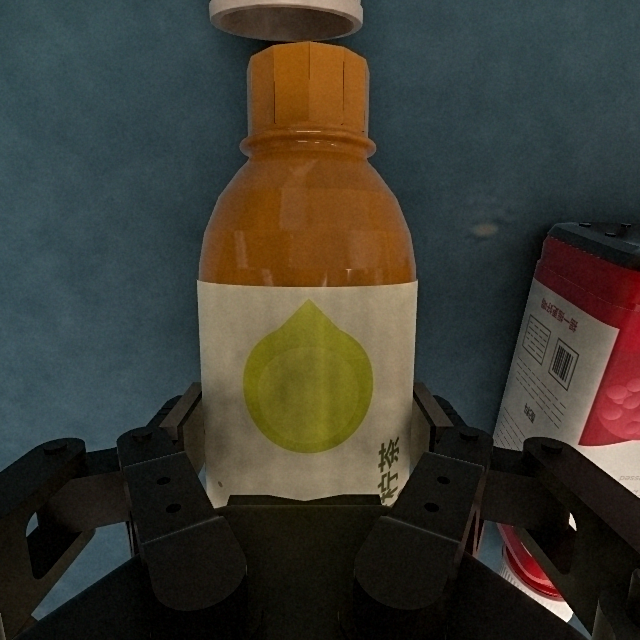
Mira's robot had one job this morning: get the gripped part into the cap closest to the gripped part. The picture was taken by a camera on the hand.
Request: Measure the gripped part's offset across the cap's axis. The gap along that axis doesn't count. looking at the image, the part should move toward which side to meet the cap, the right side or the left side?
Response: the left side
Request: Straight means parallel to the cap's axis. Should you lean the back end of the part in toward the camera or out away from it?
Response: away
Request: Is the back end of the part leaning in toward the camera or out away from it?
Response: toward
